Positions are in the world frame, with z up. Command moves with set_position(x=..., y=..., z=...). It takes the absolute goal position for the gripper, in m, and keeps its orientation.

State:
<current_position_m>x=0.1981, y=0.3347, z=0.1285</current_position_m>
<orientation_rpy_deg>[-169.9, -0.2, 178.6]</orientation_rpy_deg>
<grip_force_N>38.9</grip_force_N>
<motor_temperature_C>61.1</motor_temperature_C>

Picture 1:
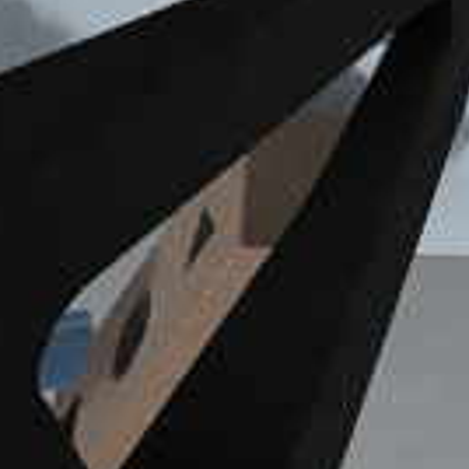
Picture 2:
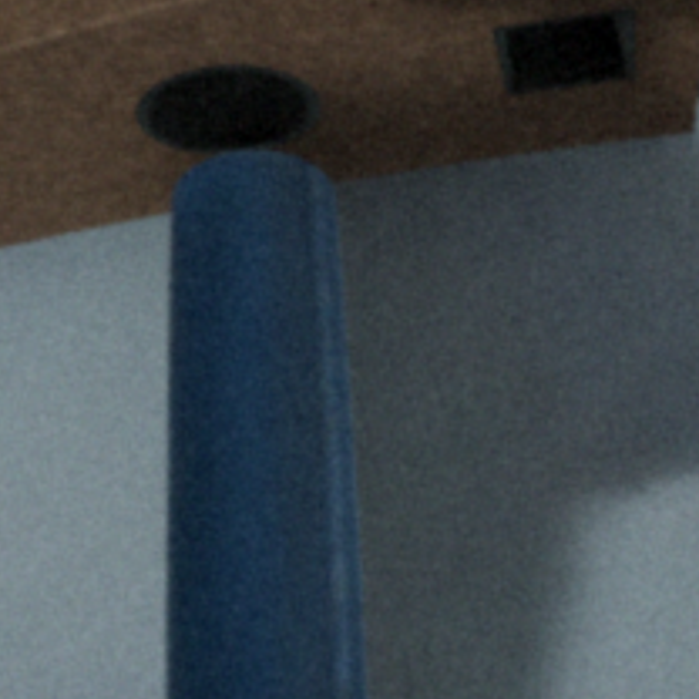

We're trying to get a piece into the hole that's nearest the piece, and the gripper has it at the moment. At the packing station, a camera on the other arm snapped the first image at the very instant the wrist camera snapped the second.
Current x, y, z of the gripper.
x=0.1981, y=0.3347, z=0.1285

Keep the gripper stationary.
set_position(x=0.1981, y=0.3347, z=0.1285)
